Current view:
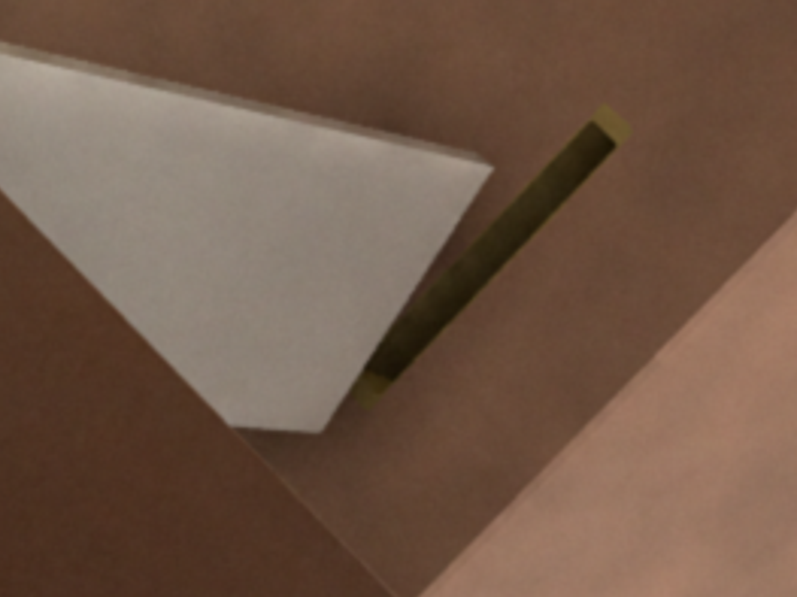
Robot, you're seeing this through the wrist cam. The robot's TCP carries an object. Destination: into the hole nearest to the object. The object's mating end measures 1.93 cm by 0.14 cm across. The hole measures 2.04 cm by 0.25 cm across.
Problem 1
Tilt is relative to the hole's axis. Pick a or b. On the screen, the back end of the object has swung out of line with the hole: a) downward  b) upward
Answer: a
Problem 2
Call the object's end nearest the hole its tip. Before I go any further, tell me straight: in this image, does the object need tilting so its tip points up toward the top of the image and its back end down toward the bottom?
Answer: No
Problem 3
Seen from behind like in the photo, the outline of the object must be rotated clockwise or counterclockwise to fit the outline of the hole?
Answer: clockwise
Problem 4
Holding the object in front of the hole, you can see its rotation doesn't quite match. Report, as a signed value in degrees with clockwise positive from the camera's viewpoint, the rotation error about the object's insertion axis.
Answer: -6 degrees
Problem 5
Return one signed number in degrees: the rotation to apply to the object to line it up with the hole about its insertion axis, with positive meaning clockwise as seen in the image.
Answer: 6
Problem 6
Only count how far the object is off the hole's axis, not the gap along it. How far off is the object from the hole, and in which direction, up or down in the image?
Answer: 4.0 mm down
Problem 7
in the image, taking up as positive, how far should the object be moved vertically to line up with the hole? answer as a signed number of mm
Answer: +4.0 mm
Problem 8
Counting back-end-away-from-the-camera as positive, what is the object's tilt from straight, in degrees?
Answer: -3 degrees
